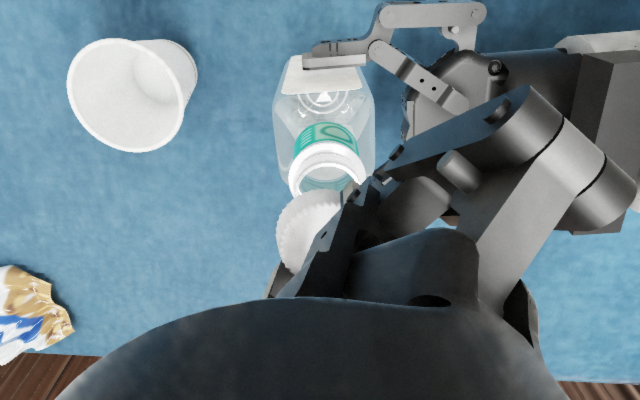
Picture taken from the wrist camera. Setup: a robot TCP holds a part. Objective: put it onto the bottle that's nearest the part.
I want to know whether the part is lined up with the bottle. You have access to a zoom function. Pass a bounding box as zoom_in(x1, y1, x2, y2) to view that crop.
zoom_in(240, 150, 420, 330)
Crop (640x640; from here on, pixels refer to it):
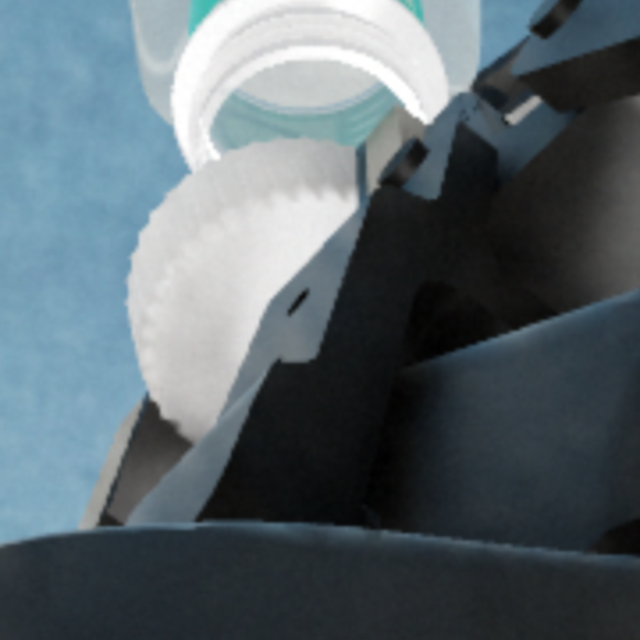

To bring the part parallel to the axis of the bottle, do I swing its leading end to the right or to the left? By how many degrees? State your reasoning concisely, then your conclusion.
Leading end at (283, 280)
10 mm back along its center line: (300, 322)
If it were straight, that would be at (284, 328)
The difference has a component of 16.8 px to the right
At about 9.05 px/mm, that's 16.8 / 9.05 = 1.9 mm
Its back end leans asin(1.9 / 10) = 11° that way, so its leading end points to the left
So: 11° right

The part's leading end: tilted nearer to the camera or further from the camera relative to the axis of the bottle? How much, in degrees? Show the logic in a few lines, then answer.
Leading end at (283, 280)
10 mm back along its center line: (300, 322)
If it were straight, that would be at (284, 328)
The difference has a component of 4.4 px nearer to the camera
At about 7.58 px/mm, that's 4.4 / 7.58 = 0.6 mm
Its back end leans asin(0.6 / 10) = 3° that way, so its leading end points further from the camera
So: 3° further

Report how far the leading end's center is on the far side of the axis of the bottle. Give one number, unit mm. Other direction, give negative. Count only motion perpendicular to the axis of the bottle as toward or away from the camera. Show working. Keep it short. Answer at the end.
Leading end at (283, 280), bottle at (312, 155)
Gap along the axis ≈ 22.1 mm
Pushed straight on, it lands at (283, 189)
Its miss has a component of 33.0 px further from the camera
Scale that way ≈ 6.89 px/mm
Offset = 33.0 / 6.89 = 4.8 mm
So: 4.8

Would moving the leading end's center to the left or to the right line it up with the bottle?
right

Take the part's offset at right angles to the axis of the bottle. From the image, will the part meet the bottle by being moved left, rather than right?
No

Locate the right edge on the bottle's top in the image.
(431, 152)

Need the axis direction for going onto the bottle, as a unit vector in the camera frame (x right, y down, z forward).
[0.00, -0.47, 0.88]

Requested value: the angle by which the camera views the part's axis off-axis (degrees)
30

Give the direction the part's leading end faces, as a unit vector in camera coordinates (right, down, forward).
[-0.19, -0.41, 0.89]
